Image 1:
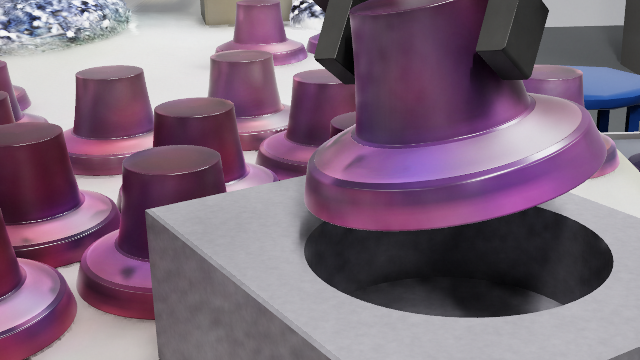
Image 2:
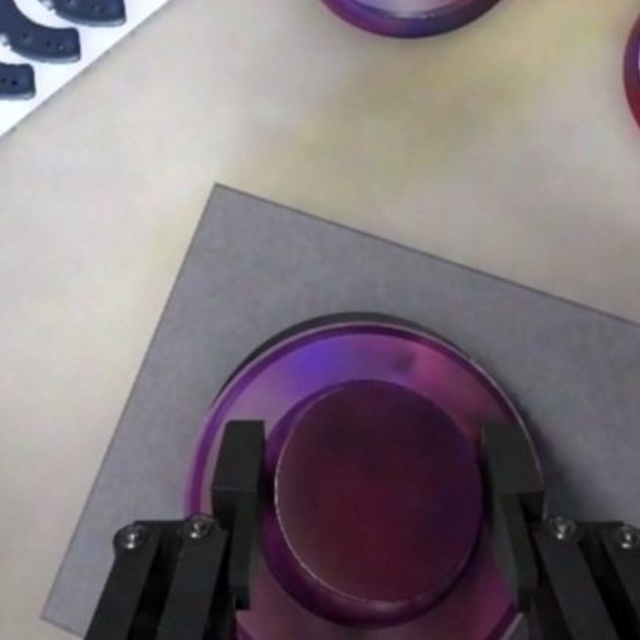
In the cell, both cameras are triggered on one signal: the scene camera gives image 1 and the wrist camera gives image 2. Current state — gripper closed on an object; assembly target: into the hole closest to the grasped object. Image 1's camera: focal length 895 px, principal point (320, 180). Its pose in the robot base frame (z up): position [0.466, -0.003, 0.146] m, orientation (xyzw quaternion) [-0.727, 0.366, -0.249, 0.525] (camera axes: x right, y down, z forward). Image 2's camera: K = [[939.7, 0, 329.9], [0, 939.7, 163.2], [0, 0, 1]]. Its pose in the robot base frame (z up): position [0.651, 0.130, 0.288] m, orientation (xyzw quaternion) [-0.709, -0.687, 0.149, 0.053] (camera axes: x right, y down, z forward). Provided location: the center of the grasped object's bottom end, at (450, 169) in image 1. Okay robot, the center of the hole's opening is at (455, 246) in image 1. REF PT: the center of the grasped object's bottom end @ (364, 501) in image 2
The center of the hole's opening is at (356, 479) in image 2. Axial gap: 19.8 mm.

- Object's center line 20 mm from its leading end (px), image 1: (437, 97)
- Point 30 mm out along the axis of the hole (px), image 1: (458, 138)
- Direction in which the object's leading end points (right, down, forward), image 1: [0.21, 0.93, 0.31]
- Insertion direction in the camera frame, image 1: [0.02, 0.95, 0.32]
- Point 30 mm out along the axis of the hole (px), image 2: (340, 485)
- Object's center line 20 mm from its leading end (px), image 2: (369, 496)
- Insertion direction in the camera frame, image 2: [0.14, 0.28, 0.95]
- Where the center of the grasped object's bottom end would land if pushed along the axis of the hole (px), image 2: (373, 496)
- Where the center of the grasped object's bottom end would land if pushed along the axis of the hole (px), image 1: (448, 238)
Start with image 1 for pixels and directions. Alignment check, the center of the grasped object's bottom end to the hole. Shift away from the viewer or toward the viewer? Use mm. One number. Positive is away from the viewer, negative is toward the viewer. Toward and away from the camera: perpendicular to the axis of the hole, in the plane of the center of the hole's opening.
-5.3
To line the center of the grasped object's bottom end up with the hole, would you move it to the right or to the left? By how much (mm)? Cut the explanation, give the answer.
Right, 1.7 mm
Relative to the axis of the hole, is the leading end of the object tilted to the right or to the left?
Right
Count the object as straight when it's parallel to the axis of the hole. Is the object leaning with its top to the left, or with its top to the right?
Top to the left
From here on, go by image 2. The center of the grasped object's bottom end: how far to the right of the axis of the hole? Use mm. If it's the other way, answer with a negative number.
4.1
